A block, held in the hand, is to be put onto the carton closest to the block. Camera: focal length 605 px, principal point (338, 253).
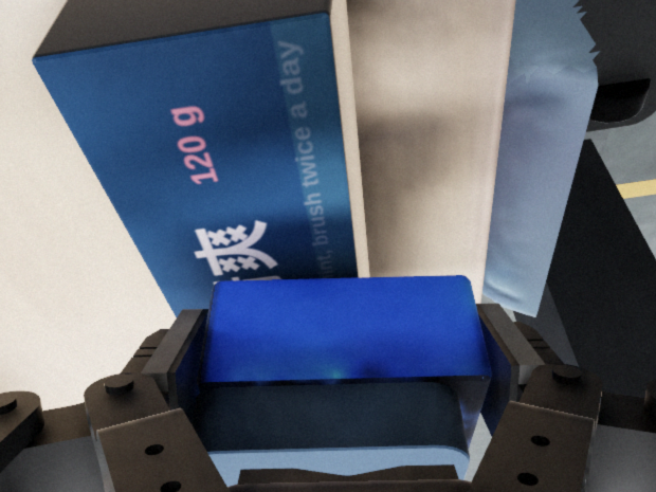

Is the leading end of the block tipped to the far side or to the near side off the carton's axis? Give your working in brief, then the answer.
If it were straight, the block would be seen about 60° from end-on
It's seen about 55° from end-on
Its back end leans 60 - 55 = 5° to the near side, so its leading end points to the far side
Final answer: far side
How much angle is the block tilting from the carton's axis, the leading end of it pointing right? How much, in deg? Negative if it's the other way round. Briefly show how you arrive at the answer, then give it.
Leading end at (339, 350)
30 mm back along its center line: (342, 450)
If it were straight, that would be at (350, 454)
The difference has a component of 8.4 px left
At about 3.99 px/mm, that's 8.4 / 3.99 = 2.1 mm
Its back end leans asin(2.1 / 30) = 4° that way, so its leading end points right
Final answer: 4
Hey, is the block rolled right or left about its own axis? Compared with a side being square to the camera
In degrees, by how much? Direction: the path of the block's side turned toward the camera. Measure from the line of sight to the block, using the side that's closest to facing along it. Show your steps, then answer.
Across its leading end, its midline runs from (225, 353) to (454, 347)
Square to the camera, that would run from (225, 354) to (454, 347)
So it's rolled about 0°
Final answer: 0°
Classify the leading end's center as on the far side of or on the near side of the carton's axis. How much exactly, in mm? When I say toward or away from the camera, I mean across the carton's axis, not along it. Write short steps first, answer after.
Leading end at (339, 350), carton at (266, 300)
Gap along the axis ≈ 10.4 mm
Pushed straight on, it lands at (336, 319)
Its miss has a component of 24.7 px to the far side
Scale that way ≈ 1.96 px/mm
Offset = 24.7 / 1.96 = 12.6 mm
Final answer: 12.6 mm to the far side
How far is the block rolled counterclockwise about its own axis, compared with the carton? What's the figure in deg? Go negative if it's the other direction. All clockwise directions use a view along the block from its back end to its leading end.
-5
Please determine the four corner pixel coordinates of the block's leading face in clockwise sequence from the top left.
(206, 278), (470, 272), (442, 405), (239, 411)
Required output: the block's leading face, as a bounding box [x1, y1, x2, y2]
[206, 272, 470, 411]
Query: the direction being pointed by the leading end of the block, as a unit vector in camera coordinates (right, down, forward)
[-0.02, -0.71, 0.70]
